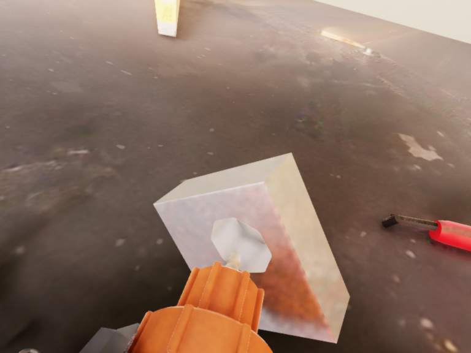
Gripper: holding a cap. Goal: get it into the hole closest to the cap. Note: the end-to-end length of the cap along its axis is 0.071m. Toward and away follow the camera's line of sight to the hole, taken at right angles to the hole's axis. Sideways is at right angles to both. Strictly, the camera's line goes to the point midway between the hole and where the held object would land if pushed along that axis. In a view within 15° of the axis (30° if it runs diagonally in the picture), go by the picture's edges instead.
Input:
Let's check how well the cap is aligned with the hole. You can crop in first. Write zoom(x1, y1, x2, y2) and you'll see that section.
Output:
zoom(120, 153, 320, 353)
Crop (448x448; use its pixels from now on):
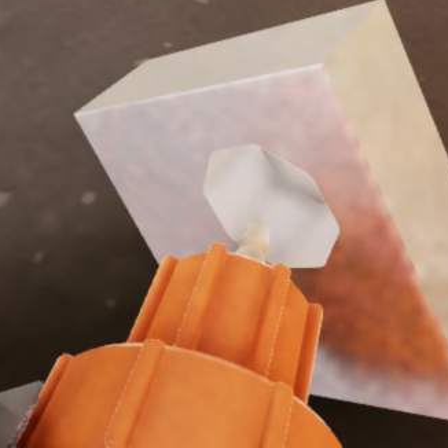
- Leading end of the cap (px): (258, 229)
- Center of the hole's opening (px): (267, 209)
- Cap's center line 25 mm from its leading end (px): (233, 312)
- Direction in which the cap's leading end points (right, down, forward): [0.23, -0.56, 0.79]
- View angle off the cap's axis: 52 degrees
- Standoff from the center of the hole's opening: 7.5 mm
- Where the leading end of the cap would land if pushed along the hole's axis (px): (272, 211)
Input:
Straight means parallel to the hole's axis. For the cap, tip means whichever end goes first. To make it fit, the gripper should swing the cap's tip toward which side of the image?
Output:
Right
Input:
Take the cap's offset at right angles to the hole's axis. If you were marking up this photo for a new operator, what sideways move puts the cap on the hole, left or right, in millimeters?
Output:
Left, 1.5 mm
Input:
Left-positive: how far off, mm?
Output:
-1.5 mm
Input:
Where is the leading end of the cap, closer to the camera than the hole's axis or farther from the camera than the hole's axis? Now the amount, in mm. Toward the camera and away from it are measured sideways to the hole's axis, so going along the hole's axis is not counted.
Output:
0.8 mm closer
